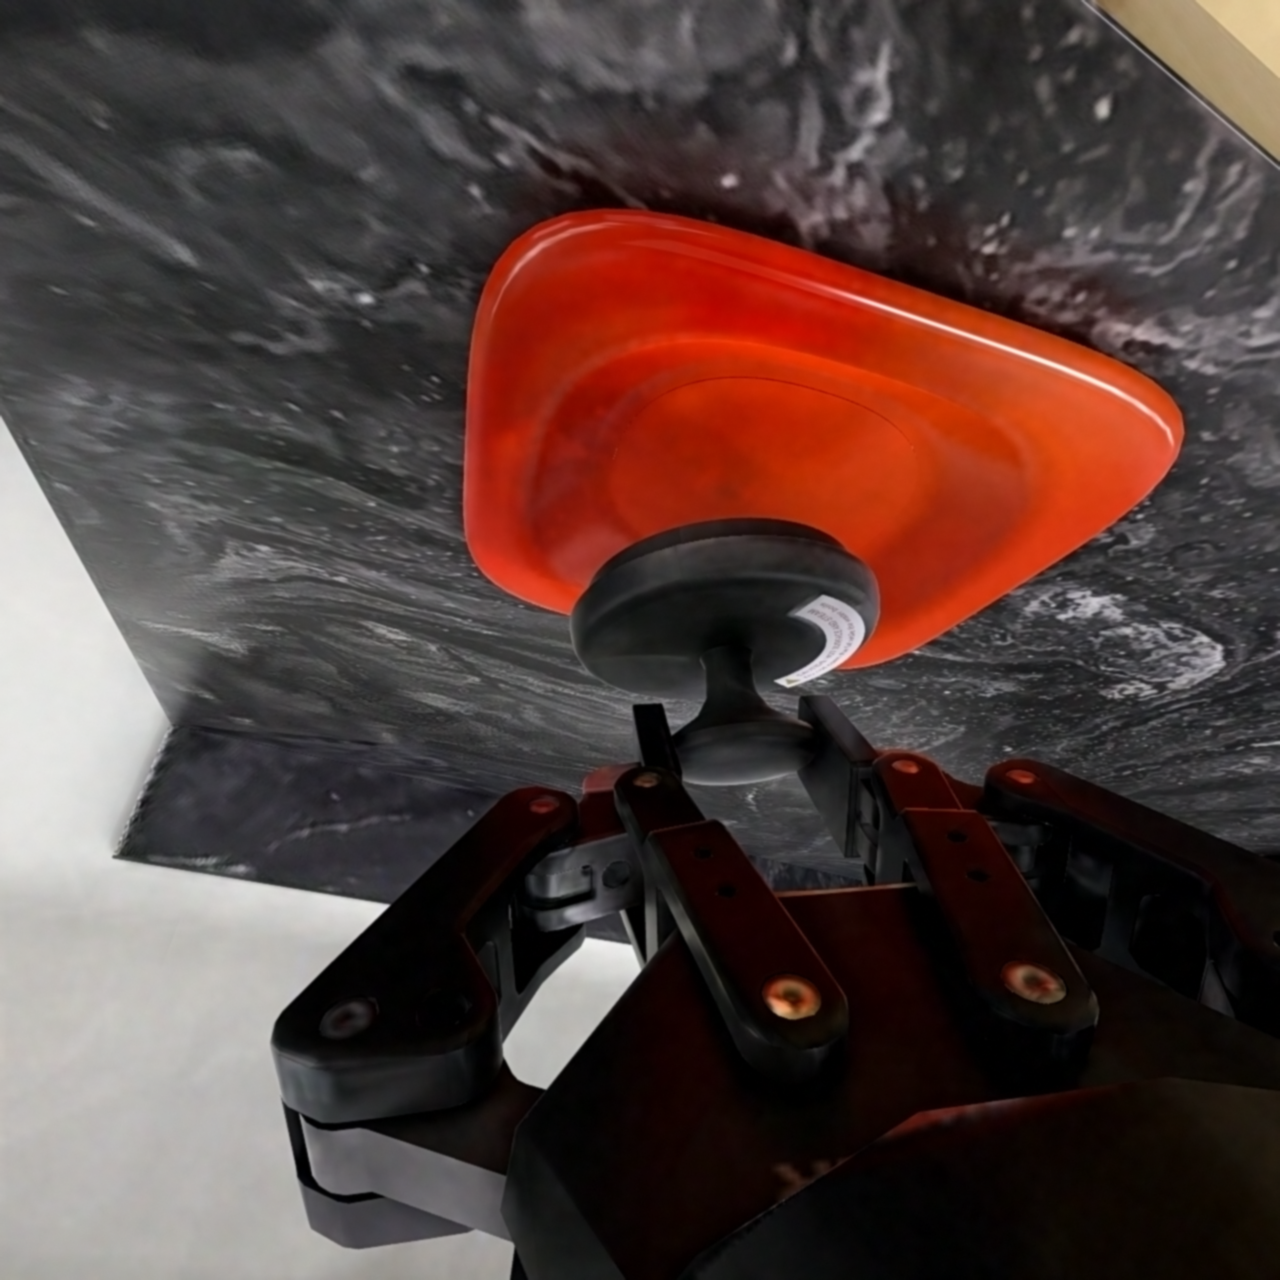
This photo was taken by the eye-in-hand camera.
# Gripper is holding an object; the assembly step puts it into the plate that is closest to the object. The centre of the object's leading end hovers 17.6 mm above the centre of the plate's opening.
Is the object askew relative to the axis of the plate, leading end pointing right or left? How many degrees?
12 degrees left

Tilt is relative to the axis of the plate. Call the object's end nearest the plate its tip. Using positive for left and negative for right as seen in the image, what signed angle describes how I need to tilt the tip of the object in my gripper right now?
-12°

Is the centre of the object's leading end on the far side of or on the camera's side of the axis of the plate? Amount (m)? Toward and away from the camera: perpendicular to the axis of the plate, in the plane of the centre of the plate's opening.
0.0001 m to the far side

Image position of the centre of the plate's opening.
(750, 537)

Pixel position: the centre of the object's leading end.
(718, 593)

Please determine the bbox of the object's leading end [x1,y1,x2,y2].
[586, 517, 852, 648]

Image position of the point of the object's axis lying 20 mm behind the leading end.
(727, 666)

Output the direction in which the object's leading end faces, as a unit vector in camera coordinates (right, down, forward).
[-0.07, -0.90, 0.42]

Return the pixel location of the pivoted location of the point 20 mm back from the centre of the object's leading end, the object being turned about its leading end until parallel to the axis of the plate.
(710, 666)

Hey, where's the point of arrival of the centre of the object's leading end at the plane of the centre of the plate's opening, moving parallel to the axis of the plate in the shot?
(724, 535)

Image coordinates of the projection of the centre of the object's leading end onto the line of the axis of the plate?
(745, 595)
